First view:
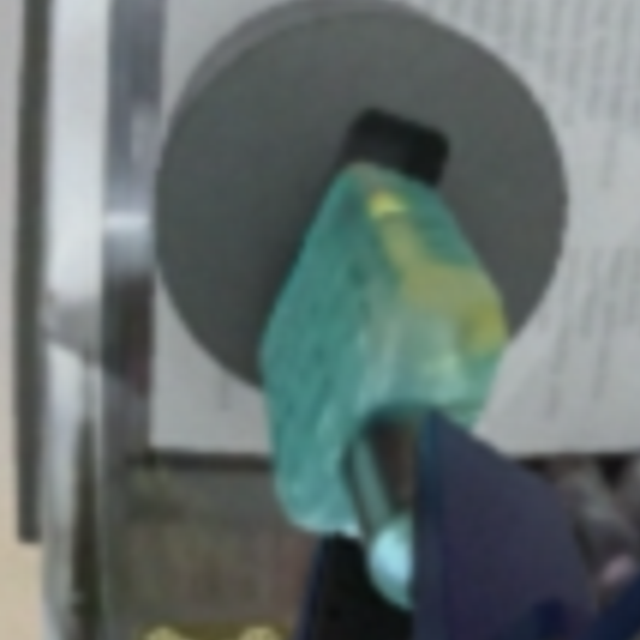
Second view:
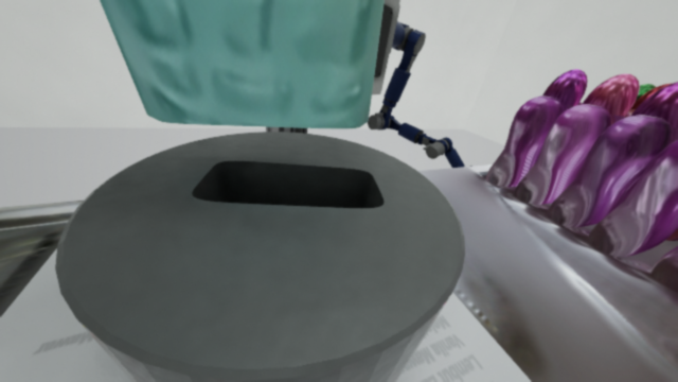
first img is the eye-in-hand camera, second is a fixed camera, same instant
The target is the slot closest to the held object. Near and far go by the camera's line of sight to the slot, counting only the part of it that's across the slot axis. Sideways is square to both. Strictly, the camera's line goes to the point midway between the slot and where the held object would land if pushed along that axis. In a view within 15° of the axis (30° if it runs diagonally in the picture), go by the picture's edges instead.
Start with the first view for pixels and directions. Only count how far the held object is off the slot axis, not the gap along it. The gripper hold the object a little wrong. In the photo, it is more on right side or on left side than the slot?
Left side
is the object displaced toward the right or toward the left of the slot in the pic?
toward the left
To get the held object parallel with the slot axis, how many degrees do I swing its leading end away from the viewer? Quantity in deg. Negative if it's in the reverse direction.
+4.5
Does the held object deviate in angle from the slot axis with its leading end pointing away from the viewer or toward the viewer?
Toward
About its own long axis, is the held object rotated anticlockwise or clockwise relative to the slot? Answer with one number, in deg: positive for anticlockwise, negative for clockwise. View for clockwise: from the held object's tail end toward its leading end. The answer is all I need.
-0.7
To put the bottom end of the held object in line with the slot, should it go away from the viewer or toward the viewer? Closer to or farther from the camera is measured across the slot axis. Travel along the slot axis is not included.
Toward
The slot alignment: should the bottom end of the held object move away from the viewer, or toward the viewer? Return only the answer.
Toward
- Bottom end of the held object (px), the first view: [347, 278]
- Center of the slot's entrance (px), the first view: [365, 224]
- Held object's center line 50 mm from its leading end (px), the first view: [379, 380]
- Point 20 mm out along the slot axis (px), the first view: [376, 249]
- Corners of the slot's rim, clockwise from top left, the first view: [359, 101], [458, 138], [370, 339], [273, 307]
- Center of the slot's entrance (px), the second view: [296, 182]
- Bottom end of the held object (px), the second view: [270, 113]
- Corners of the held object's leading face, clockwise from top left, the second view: [140, 124], [190, 99], [356, 106], [370, 131]
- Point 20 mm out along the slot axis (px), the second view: [297, 125]
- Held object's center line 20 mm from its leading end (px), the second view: [261, 36]
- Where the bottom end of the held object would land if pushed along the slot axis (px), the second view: [272, 174]
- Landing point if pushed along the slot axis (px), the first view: [337, 249]
